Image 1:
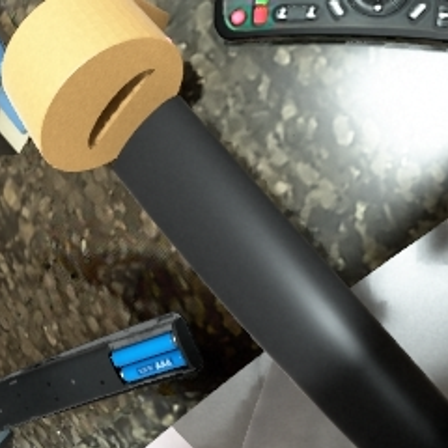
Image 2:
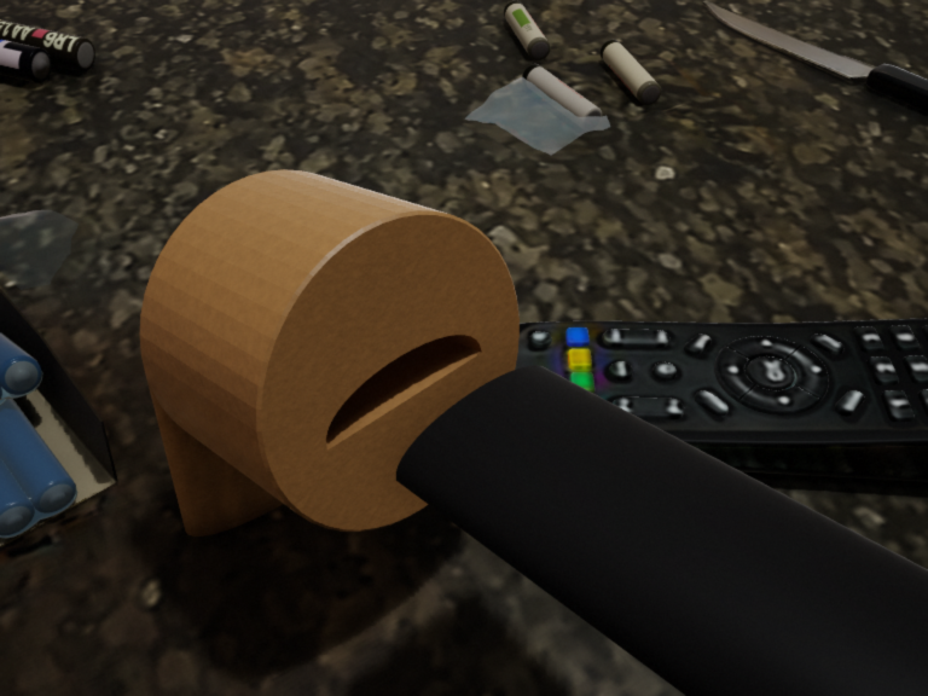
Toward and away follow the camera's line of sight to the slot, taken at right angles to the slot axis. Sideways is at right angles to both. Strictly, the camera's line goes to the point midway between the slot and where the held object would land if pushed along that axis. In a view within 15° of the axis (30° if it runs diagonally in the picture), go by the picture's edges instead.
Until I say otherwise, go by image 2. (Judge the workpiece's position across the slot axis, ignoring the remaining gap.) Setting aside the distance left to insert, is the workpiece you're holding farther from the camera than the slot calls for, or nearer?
Farther

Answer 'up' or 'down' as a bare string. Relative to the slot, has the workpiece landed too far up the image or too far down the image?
up

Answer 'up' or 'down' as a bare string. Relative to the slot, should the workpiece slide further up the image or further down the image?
down

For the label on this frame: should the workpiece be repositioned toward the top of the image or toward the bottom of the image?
Bottom

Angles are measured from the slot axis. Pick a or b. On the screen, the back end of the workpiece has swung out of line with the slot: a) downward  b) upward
a

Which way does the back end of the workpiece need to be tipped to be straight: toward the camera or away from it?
The back end needs to be tipped toward the camera.
